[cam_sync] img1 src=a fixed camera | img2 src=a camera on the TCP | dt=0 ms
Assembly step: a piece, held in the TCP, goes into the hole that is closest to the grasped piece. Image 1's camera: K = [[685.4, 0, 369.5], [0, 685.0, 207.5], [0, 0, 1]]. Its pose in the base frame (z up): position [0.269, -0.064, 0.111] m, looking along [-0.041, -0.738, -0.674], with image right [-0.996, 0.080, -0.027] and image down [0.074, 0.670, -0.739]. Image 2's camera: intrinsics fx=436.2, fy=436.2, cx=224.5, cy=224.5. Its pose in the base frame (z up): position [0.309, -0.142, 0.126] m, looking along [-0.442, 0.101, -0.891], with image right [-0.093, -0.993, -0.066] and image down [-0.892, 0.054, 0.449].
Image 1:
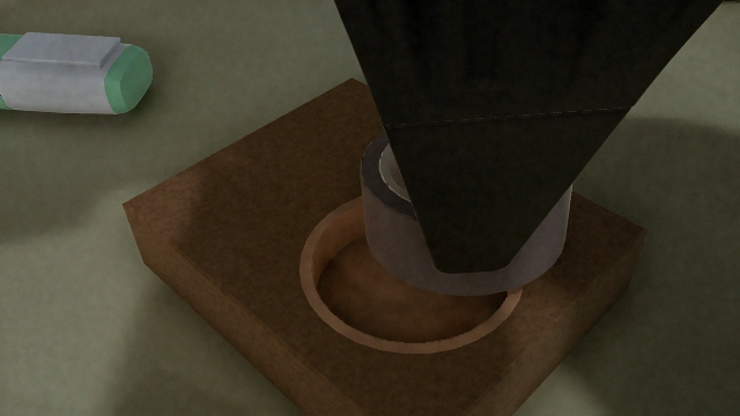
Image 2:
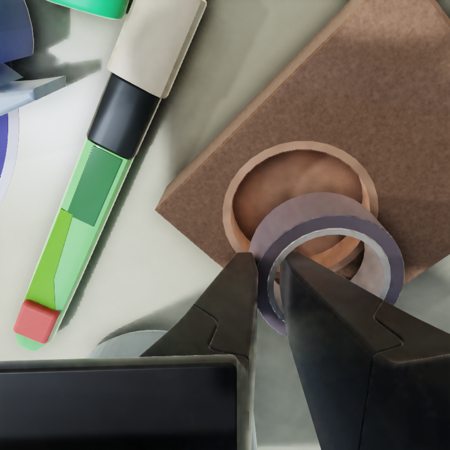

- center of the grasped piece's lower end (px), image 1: [463, 228]
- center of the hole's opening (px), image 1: [411, 260]
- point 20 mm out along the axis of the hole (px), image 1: [413, 177]
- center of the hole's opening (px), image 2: [299, 216]
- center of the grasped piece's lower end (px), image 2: [315, 254]
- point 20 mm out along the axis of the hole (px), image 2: [306, 253]
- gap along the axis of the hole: 3.6 mm
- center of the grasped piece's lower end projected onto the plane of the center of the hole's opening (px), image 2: [313, 248]
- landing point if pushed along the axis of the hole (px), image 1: [462, 241]
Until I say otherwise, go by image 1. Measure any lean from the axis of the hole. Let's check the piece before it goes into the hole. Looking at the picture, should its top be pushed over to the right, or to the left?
Right
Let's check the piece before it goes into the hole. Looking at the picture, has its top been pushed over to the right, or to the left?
Left
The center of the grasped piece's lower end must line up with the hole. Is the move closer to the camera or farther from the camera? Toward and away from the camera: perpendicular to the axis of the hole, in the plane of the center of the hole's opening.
closer
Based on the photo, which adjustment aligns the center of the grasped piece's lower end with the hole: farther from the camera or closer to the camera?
closer
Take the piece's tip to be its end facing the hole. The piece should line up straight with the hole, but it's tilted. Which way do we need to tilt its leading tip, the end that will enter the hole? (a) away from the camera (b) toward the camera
a
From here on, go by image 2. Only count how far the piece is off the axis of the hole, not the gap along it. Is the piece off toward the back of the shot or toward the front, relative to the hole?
Toward the back
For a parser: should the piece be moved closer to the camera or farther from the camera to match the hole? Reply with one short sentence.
It should be moved closer to the camera.
